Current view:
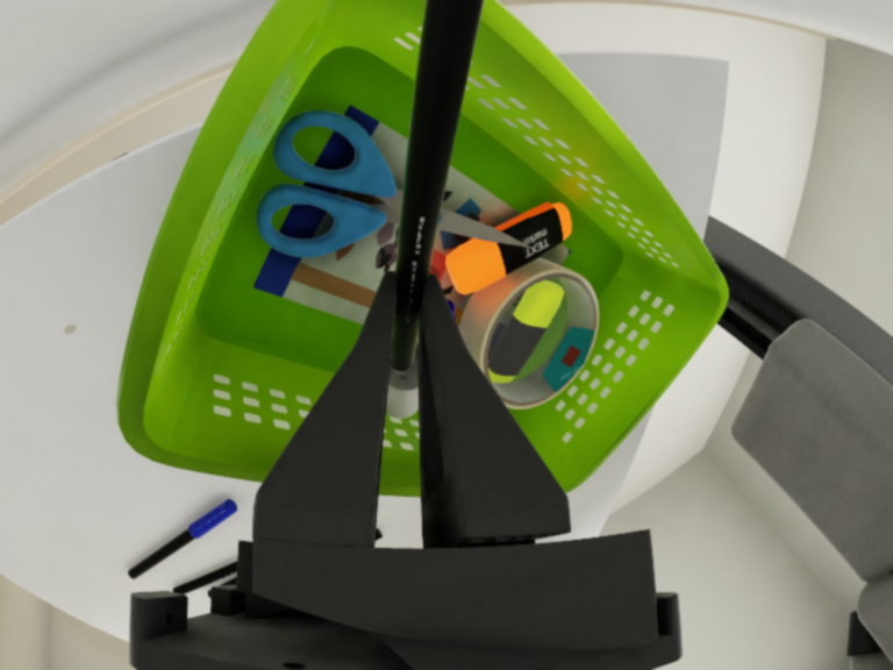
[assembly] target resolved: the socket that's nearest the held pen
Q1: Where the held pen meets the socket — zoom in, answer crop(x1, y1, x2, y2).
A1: crop(340, 290, 460, 410)
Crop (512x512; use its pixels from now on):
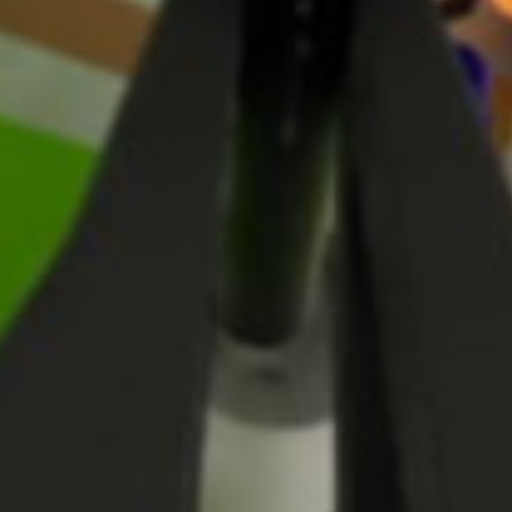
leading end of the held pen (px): [260, 305]
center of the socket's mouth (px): [279, 322]
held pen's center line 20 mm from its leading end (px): [273, 192]
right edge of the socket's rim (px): [340, 332]
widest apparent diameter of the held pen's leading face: 104 px
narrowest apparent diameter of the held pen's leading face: 93 px
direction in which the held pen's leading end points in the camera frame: [-0.15, 0.51, 0.85]
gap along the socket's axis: 1.3 mm
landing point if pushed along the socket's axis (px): [259, 310]
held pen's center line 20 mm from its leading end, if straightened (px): [273, 212]
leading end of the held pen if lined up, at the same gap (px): [280, 317]

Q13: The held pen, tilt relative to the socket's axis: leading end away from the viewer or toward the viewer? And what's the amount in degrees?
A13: toward, 5°

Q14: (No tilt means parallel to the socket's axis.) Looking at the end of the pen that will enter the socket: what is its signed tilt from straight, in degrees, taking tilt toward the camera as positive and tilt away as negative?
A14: 5°

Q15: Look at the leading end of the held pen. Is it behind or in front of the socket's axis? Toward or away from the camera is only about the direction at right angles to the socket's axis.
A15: behind

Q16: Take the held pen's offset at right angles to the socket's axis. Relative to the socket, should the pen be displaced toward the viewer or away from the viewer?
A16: Toward the viewer
